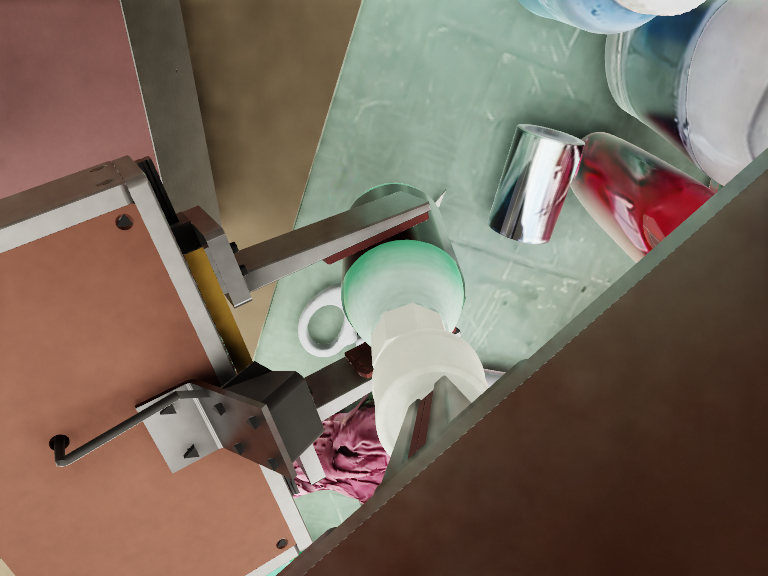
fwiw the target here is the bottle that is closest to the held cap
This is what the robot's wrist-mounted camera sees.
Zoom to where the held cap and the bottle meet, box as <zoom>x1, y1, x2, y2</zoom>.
<zoom>340, 240, 550, 450</zoom>
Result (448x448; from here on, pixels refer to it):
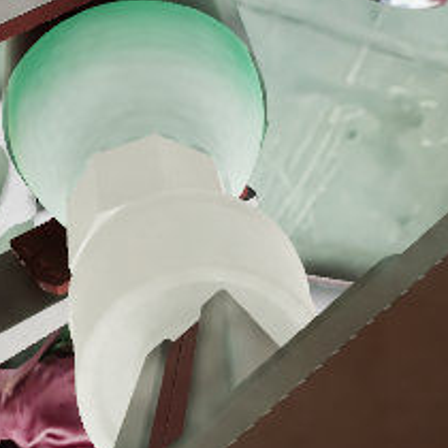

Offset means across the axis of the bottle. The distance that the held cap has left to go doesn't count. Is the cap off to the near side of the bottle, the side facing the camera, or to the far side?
near

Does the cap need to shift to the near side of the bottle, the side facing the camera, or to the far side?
far

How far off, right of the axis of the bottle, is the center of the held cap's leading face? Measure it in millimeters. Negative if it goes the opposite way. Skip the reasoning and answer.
3.1

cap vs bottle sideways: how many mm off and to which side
3.1 mm, right

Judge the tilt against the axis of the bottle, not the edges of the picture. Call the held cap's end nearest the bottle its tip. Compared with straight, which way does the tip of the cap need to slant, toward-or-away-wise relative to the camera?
Toward the camera

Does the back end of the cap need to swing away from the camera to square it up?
Yes
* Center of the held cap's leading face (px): (186, 298)
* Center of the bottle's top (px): (159, 269)
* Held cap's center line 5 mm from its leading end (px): (189, 313)
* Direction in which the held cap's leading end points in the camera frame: [-0.02, -0.24, 0.97]
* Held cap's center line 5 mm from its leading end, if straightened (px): (190, 321)
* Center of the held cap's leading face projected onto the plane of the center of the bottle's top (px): (174, 233)
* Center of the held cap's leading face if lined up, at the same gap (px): (169, 336)
